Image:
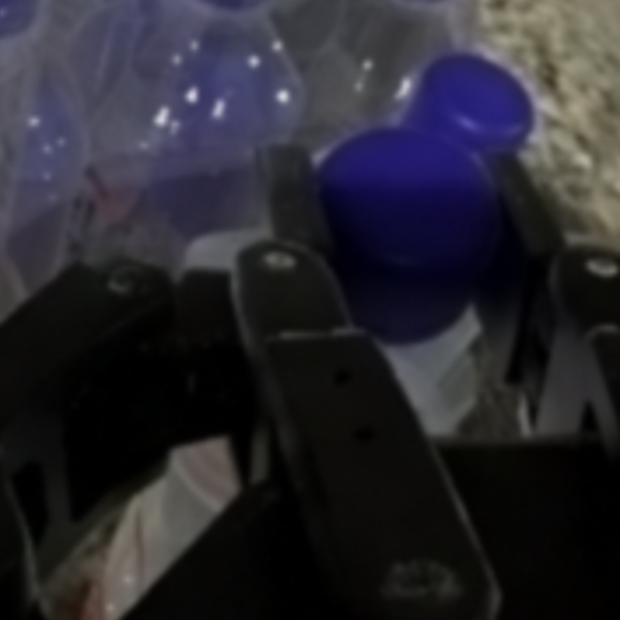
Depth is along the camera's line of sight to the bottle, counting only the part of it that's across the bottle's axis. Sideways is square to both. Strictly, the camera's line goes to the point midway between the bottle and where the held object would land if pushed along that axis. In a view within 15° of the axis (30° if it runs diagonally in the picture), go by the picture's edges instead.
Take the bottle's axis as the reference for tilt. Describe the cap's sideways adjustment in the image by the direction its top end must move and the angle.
Right, 9°
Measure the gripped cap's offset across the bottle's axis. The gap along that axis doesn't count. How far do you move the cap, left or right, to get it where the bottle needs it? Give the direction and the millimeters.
14.0 mm right
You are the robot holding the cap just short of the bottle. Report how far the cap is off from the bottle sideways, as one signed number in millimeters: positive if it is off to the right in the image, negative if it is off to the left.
-14.0 mm
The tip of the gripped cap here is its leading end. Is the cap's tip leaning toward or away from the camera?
It's leaning away from the camera.
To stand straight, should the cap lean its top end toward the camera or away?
away
